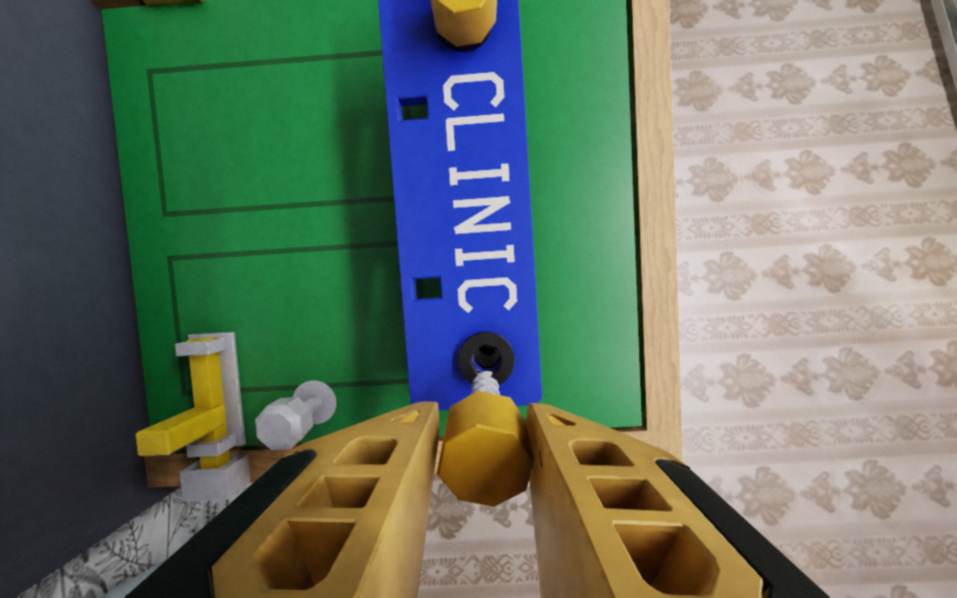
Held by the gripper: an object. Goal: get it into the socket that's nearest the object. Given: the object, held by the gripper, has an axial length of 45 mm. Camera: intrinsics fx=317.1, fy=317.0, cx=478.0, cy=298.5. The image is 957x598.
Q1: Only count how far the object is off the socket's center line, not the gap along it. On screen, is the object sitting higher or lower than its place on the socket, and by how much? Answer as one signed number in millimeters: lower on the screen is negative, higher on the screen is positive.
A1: -5.9 mm
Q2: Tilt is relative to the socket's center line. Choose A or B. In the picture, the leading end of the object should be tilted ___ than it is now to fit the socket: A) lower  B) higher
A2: A
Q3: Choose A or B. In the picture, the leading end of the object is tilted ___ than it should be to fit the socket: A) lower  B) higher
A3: B
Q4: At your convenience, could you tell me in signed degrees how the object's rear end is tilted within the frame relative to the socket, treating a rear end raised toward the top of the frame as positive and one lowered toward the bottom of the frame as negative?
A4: -12°
